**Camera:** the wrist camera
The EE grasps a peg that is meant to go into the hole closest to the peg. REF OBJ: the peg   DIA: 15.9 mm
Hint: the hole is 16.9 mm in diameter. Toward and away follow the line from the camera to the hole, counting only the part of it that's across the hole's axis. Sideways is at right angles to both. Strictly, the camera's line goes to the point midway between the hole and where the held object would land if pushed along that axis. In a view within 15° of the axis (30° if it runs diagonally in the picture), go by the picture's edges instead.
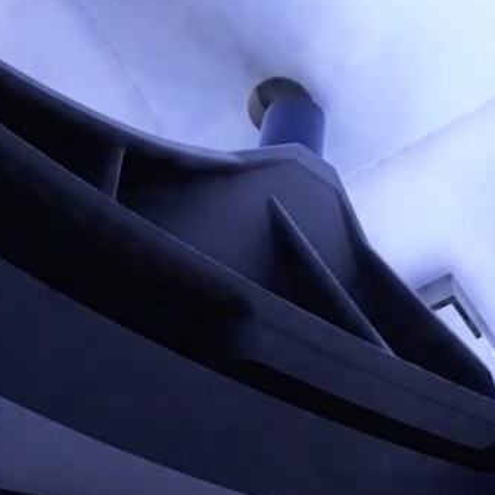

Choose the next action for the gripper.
Swing the peg's back end 5° left and 6° closer to the camera, pivoting on its leading end. Shift the peg 4.7 mm left and 0.5 mm closer to the camera. Then slide it straight in.

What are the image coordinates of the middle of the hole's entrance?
(280, 108)

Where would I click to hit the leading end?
(294, 122)

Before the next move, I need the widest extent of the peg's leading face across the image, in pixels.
63

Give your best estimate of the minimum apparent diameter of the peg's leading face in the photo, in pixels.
54

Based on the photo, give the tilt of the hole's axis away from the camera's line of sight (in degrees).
22

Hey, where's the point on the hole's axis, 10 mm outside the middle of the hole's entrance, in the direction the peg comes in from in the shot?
(274, 123)

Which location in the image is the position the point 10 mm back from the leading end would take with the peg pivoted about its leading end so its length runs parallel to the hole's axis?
(289, 137)

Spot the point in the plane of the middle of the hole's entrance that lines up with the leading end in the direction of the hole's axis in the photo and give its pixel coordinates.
(296, 116)

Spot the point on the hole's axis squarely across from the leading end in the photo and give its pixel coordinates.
(278, 114)

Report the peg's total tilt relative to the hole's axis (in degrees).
8
